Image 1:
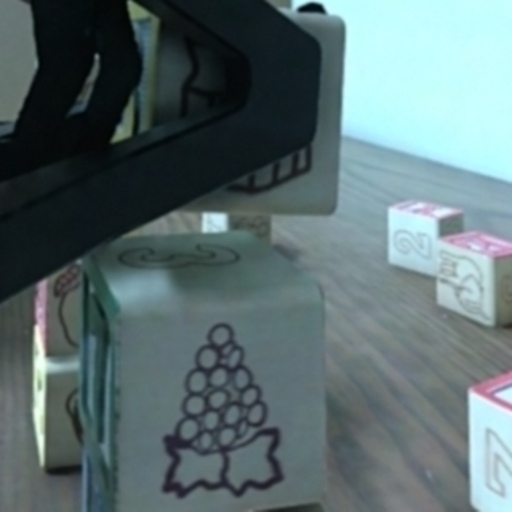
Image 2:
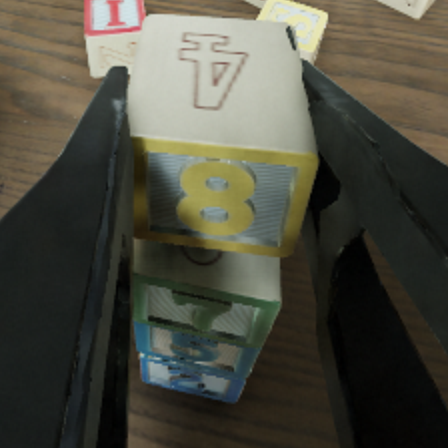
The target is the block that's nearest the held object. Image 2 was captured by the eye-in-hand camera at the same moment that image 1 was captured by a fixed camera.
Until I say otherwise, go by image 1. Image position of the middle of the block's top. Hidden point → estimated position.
(190, 257)
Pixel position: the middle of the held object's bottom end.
(203, 196)
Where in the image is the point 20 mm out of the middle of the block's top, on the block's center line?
(190, 129)
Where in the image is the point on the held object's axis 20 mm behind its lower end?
(212, 70)
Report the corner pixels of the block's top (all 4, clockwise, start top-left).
(80, 235), (244, 226), (325, 284), (114, 299)
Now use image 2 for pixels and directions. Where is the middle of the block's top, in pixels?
(209, 208)
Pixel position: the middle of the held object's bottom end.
(209, 175)
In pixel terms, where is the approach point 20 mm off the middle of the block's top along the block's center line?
(215, 158)
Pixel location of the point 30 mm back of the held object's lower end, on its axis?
(217, 71)
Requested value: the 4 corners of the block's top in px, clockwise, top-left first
(154, 136), (277, 155), (280, 304), (127, 272)
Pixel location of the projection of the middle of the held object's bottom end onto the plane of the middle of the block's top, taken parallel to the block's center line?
(206, 197)
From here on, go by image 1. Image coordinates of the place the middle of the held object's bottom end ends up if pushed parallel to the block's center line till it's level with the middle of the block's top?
(203, 255)
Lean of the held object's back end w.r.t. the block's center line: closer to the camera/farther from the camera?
Farther
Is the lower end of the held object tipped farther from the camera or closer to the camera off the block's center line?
Closer
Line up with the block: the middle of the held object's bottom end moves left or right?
Left
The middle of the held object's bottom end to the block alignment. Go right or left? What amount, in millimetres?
Left, 2.0 mm
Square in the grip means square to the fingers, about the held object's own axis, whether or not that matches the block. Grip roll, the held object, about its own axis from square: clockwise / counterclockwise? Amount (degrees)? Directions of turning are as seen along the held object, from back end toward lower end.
Clockwise, 8.1°
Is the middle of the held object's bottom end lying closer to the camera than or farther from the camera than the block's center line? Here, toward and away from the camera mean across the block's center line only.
Farther
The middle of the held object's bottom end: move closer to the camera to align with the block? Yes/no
Yes
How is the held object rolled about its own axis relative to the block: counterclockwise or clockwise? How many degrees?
Counterclockwise, 2.9°
